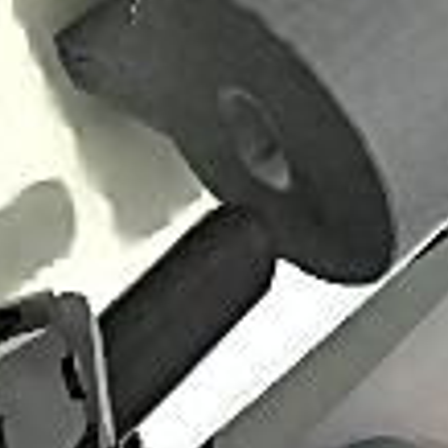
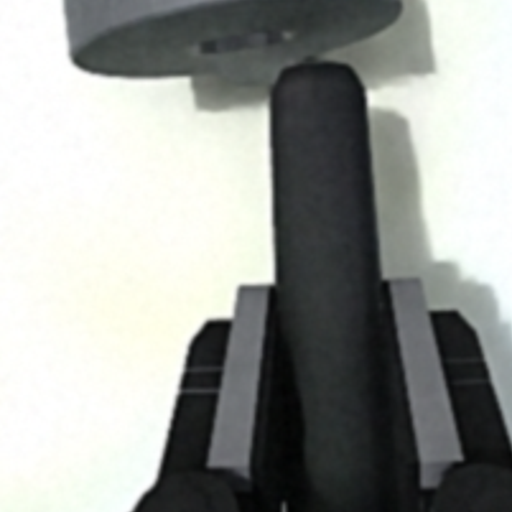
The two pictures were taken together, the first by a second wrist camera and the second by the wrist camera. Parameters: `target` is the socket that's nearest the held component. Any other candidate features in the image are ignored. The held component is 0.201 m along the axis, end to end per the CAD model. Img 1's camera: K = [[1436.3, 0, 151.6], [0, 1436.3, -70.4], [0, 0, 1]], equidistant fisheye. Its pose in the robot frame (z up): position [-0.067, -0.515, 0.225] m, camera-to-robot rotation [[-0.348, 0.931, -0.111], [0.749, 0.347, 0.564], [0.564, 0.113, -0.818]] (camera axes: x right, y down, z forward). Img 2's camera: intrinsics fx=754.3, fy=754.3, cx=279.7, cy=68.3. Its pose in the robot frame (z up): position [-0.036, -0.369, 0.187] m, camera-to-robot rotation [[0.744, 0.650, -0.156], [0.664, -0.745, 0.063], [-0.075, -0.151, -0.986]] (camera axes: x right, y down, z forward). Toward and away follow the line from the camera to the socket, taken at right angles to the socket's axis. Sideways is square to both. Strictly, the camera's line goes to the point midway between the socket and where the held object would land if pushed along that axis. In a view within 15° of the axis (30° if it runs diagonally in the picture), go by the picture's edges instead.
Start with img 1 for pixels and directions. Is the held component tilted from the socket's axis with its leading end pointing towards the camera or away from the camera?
Away

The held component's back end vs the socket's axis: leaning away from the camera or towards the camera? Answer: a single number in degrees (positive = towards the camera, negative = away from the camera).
16
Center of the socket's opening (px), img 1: (255, 139)
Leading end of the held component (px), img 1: (257, 232)
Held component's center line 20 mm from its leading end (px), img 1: (184, 304)
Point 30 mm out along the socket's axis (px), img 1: (114, 249)
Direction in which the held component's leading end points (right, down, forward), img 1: [0.60, -0.43, 0.67]
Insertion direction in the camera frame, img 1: [0.74, -0.50, 0.44]
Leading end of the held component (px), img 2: (315, 68)
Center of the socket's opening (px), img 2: (239, 43)
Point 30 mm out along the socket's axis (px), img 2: (265, 205)
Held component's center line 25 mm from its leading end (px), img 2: (323, 205)
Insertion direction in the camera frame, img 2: [-0.16, -0.97, 0.16]
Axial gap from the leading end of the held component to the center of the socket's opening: 7.4 mm
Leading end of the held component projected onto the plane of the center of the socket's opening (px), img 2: (308, 28)
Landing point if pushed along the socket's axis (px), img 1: (290, 205)
